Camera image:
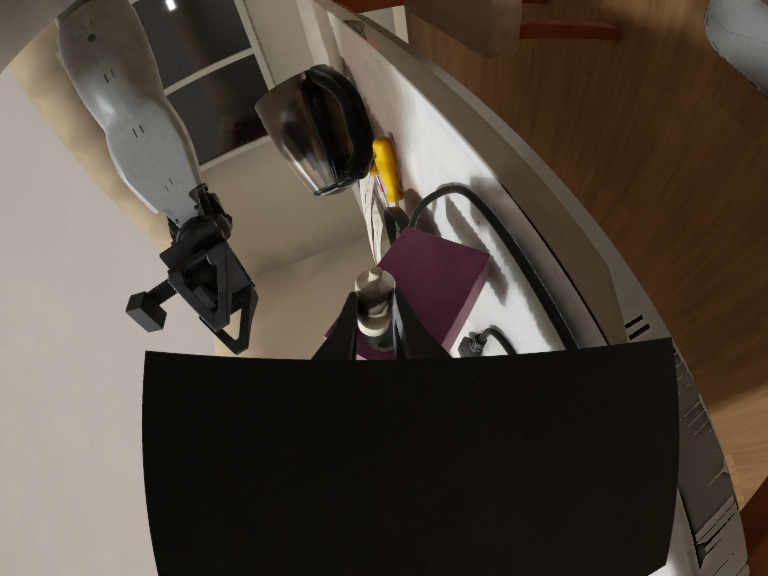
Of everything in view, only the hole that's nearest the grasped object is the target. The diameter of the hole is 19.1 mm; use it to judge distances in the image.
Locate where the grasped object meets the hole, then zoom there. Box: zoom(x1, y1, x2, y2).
zoom(310, 250, 440, 380)
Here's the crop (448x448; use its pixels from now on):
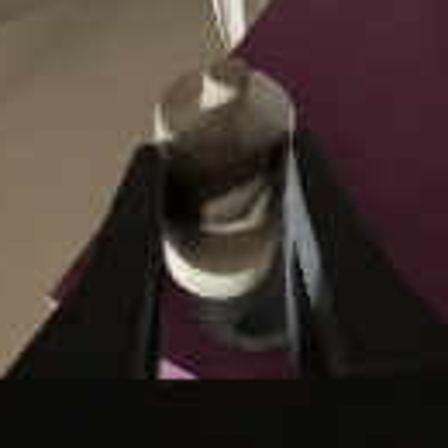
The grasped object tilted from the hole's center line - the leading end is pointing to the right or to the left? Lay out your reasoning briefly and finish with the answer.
Leading end at [217, 259]
30 mm back along its center line: [225, 120]
If it were straight, that would be at [172, 148]
The difference has a component of 59.2 px to the right
At about 7.54 px/mm, that's 59.2 / 7.54 = 7.9 mm
Its back end leans asin(7.9 / 30) = 15° that way, so its leading end points to the left
Final answer: Left
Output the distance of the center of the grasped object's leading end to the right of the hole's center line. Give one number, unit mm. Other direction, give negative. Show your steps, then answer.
Leading end at [217, 259], hole at [261, 282]
Gap along the axis ≈ 8.9 mm
Pushed straight in, it lands at [229, 286]
Its miss has a component of 32.1 px to the left
Scale that way ≈ 6.28 px/mm
Offset = 32.1 / 6.28 = 5.1 mm
Final answer: -5.1
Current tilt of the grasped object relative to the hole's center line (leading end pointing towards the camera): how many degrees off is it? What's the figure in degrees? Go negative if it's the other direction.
4
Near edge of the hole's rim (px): [281, 332]
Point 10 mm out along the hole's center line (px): [250, 251]
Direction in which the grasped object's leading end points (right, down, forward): [-0.06, 0.70, 0.71]
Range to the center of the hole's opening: 18.2 cm
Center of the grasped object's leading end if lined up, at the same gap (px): [251, 254]
